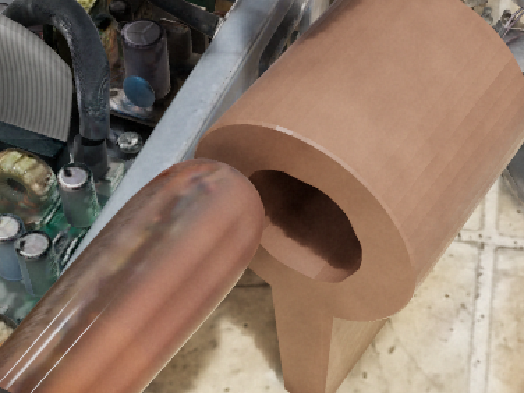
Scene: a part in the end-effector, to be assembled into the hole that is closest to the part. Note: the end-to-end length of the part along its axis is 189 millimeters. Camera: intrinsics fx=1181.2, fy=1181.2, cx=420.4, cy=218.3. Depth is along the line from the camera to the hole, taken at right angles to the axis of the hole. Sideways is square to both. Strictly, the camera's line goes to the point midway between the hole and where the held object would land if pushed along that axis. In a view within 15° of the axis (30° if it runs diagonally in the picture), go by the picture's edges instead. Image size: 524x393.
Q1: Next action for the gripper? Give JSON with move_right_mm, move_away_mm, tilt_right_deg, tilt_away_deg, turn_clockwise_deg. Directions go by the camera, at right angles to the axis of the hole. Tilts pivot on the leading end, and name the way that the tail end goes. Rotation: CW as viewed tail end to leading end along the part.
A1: {"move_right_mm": 14.2, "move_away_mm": 6.1, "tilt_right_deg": -1, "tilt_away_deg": 0, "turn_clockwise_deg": 0}

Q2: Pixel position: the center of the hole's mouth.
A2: (299, 228)

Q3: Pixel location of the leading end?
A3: (234, 185)

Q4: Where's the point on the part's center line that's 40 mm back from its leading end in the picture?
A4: (94, 343)

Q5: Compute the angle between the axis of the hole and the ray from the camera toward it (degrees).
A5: 58 deg

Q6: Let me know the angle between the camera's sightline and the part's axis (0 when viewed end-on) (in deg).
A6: 59 deg

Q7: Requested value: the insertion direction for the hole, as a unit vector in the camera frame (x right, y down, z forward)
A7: [0.49, -0.65, 0.59]

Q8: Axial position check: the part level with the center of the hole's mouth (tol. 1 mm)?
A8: no

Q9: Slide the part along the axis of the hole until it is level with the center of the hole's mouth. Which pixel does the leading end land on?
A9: (253, 165)

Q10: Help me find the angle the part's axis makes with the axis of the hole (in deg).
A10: 1 deg
